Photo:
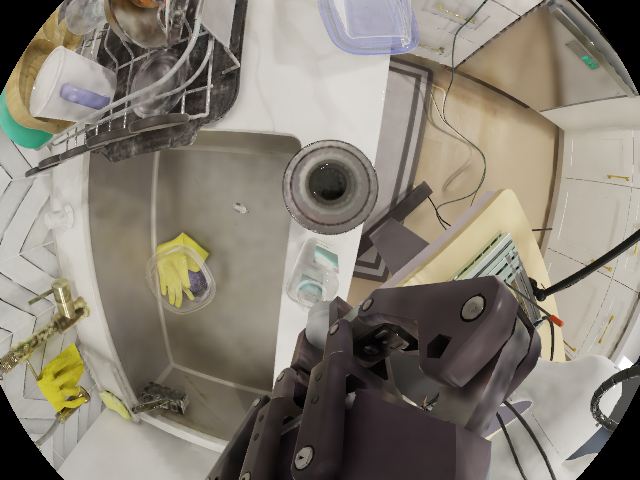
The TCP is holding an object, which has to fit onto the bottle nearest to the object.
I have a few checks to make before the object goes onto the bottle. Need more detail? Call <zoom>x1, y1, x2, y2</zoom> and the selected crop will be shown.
<zoom>270, 250, 370, 350</zoom>
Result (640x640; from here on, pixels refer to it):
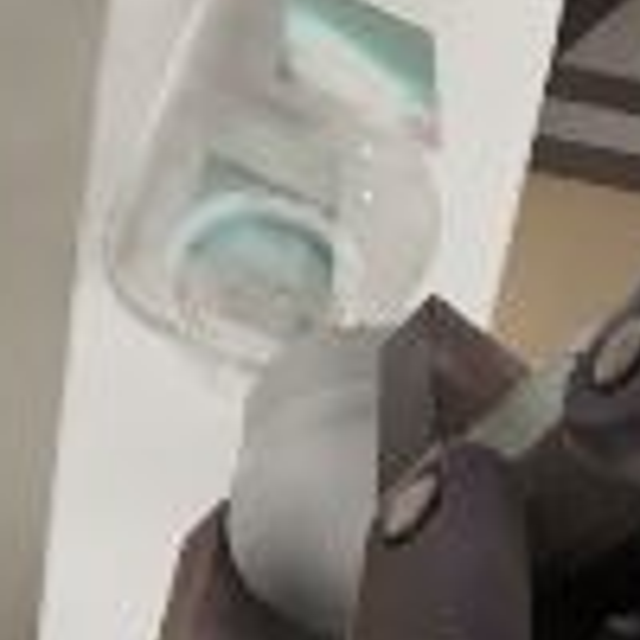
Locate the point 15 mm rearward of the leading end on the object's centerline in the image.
[363, 510]
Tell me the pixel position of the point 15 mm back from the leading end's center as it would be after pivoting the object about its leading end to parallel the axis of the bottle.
[359, 521]
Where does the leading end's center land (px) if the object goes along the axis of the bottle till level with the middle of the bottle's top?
[366, 307]
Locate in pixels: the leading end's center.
[362, 429]
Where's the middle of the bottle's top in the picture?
[252, 340]
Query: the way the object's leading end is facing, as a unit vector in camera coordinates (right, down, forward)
[0.02, -0.18, 0.98]
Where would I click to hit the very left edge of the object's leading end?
[242, 418]
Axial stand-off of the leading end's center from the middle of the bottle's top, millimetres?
25 mm
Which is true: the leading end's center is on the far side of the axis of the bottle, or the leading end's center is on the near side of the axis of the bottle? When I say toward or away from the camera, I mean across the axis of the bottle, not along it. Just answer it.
Near side
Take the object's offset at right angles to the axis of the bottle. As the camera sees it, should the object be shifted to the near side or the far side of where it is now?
the far side
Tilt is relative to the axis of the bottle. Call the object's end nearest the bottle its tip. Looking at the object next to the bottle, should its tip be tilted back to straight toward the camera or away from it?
Its tip should be tilted back toward the camera.
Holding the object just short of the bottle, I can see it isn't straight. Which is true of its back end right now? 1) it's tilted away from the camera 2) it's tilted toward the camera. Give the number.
2
